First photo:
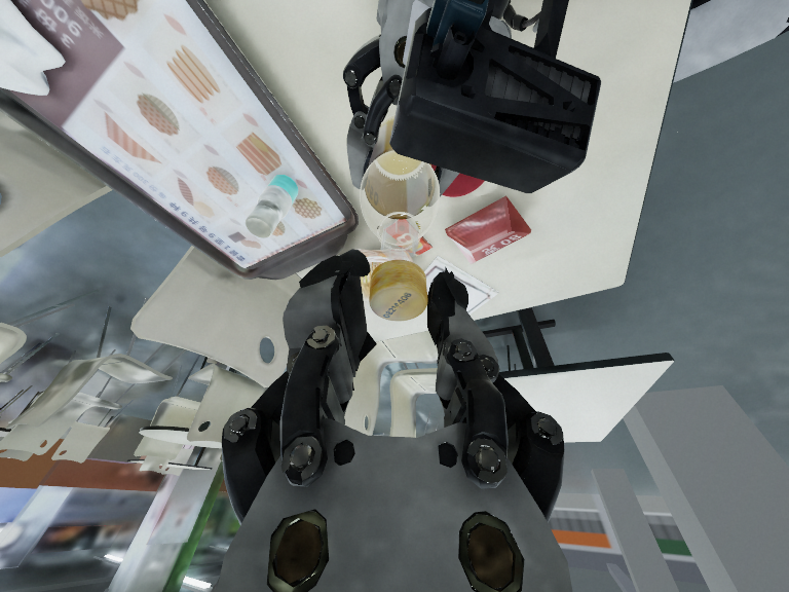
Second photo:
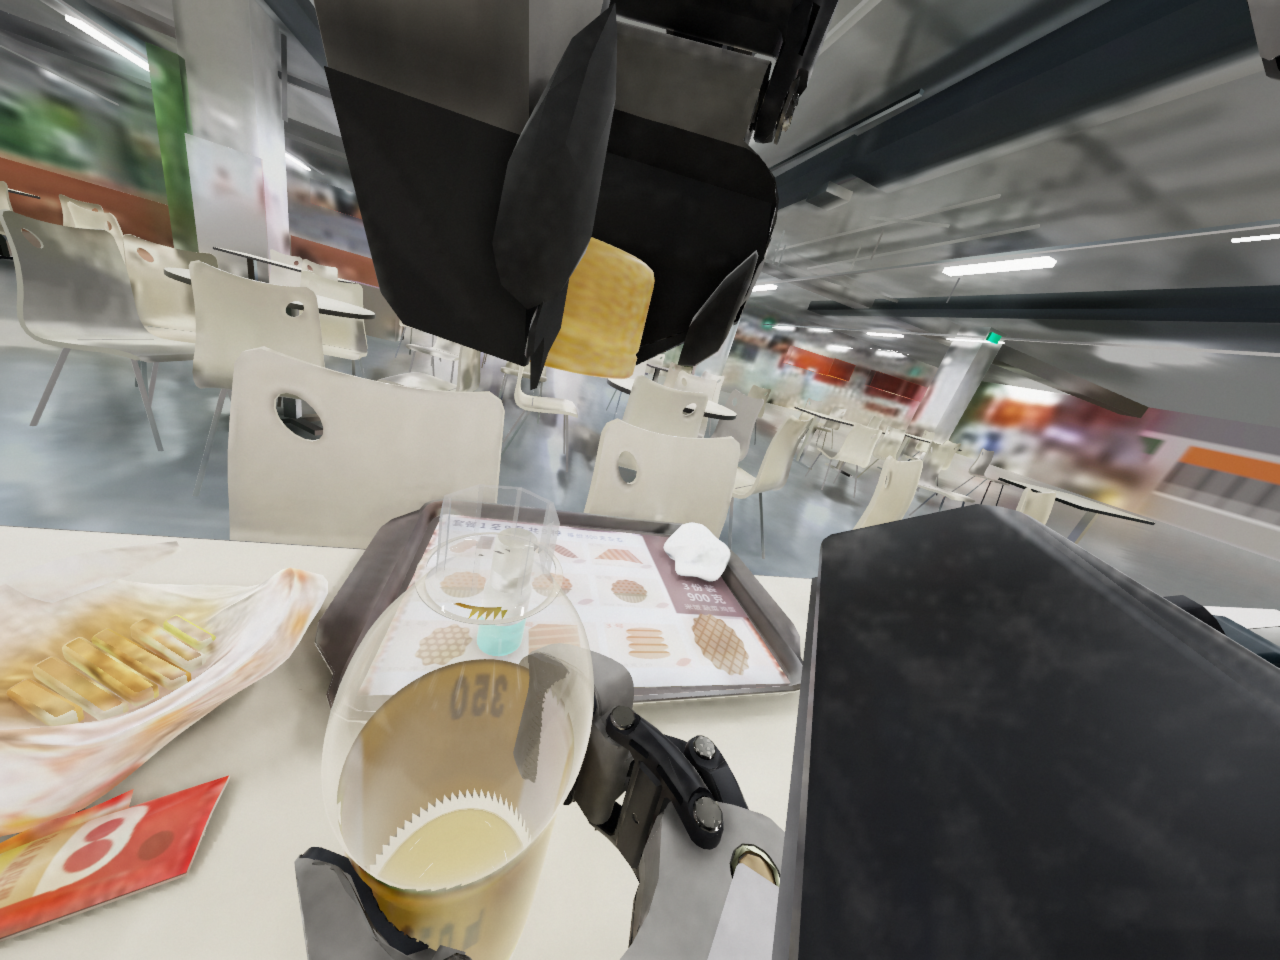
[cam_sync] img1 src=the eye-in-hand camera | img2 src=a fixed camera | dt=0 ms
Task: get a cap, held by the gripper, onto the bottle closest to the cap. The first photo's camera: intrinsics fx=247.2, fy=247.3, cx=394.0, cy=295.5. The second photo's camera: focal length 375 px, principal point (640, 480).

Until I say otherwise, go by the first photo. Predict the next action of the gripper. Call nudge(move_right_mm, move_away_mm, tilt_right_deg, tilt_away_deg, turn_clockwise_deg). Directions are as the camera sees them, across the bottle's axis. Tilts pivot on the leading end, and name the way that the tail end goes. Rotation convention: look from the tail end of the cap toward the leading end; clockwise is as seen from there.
nudge(0.3, 4.4, -1, 1, 0)
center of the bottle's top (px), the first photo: (399, 247)
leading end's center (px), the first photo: (398, 280)
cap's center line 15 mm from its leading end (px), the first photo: (398, 302)
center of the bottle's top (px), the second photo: (503, 509)
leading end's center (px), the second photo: (551, 354)
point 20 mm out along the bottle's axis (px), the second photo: (517, 415)
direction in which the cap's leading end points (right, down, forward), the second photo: [-0.26, 0.89, 0.37]
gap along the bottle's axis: 32.5 mm
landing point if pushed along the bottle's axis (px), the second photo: (523, 515)
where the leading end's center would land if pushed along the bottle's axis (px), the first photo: (399, 241)

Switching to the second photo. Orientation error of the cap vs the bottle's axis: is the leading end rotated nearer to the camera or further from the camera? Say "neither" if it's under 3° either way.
neither
